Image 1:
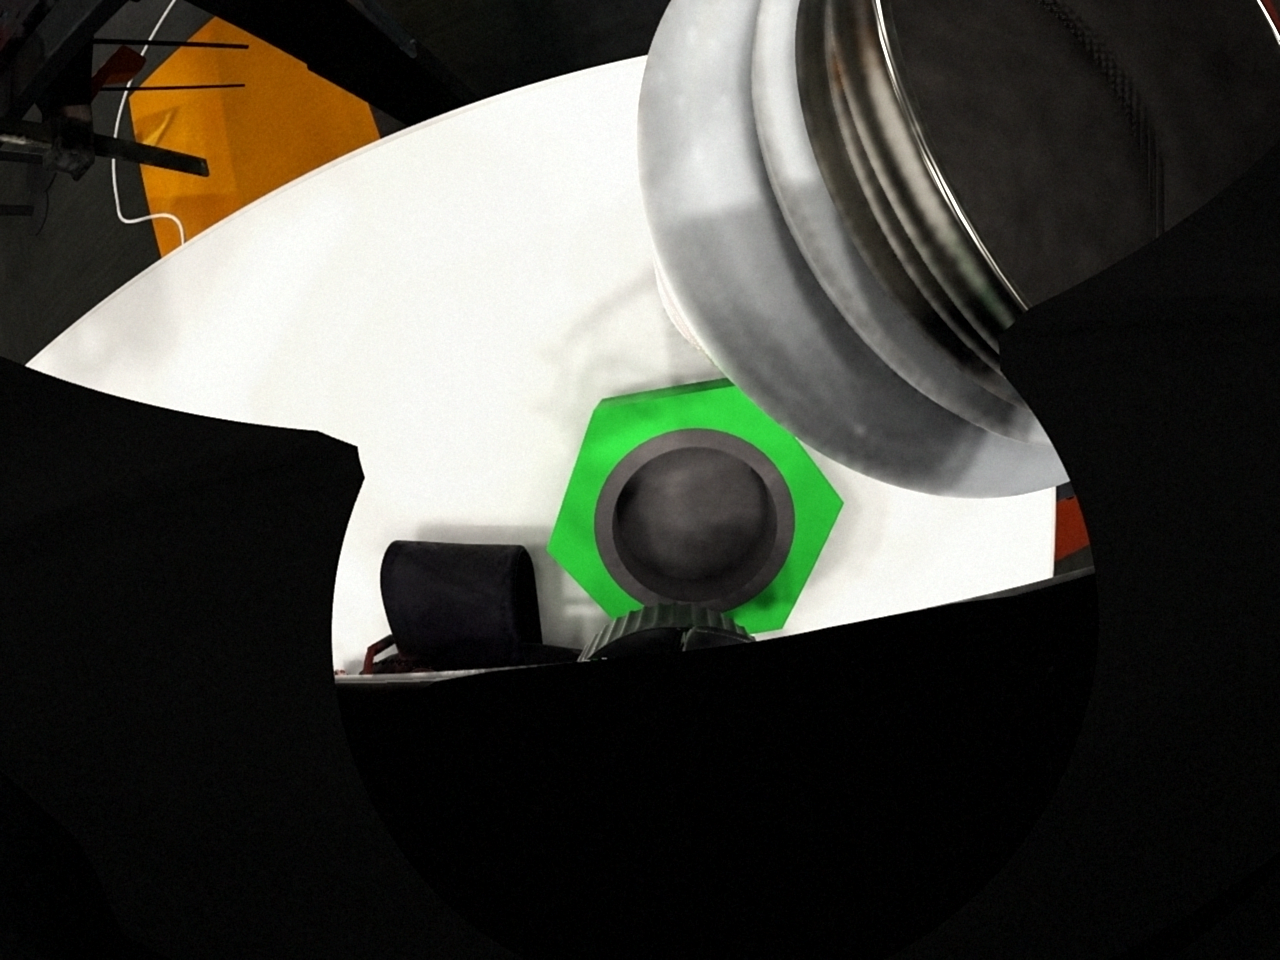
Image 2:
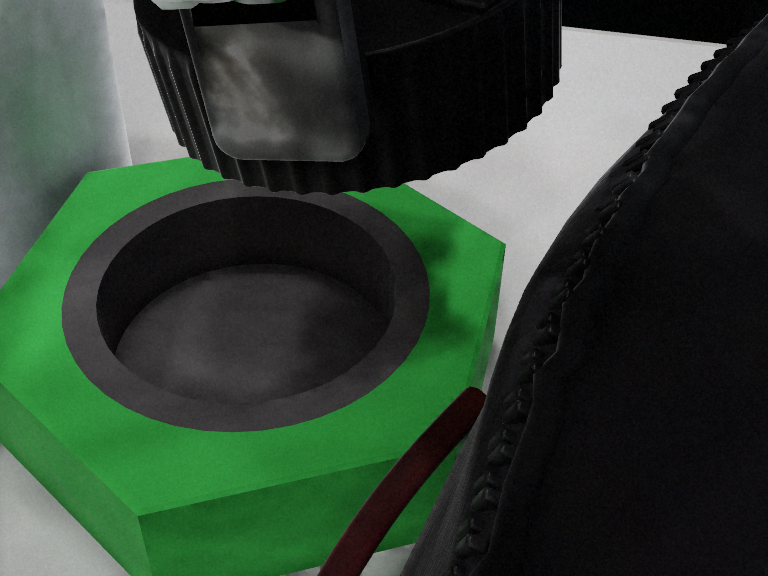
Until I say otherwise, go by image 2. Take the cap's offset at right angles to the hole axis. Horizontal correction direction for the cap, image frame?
left

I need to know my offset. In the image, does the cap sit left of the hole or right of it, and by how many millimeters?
Right of it, 25.1 mm

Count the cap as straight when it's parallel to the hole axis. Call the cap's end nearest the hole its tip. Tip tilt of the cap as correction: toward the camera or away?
As correction, the tip should be tilted 3° away from the camera.

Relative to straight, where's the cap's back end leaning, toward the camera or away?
It's leaning away from the camera.

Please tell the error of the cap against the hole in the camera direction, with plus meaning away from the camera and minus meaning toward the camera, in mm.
-24.2 mm

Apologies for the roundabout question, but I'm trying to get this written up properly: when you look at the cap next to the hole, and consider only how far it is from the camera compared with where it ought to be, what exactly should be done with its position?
Move it farther from the camera

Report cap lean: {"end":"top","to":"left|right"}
{"end":"top","to":"left"}
